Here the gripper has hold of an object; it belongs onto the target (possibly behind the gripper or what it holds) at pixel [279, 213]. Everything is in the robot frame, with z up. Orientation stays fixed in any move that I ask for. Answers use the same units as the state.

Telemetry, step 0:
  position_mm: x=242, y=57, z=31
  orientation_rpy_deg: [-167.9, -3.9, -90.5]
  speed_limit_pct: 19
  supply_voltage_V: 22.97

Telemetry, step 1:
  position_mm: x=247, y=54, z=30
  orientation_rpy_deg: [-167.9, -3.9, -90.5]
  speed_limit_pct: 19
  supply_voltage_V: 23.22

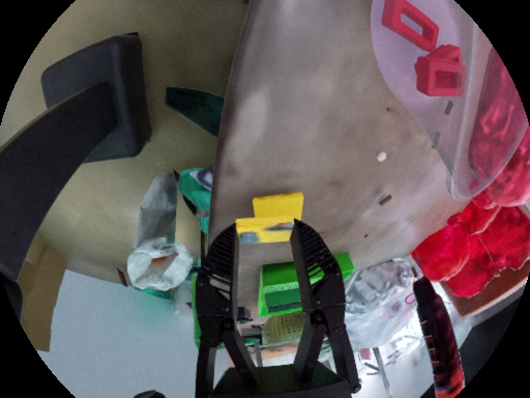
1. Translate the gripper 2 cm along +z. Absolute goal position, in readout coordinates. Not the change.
x=247, y=54, z=50
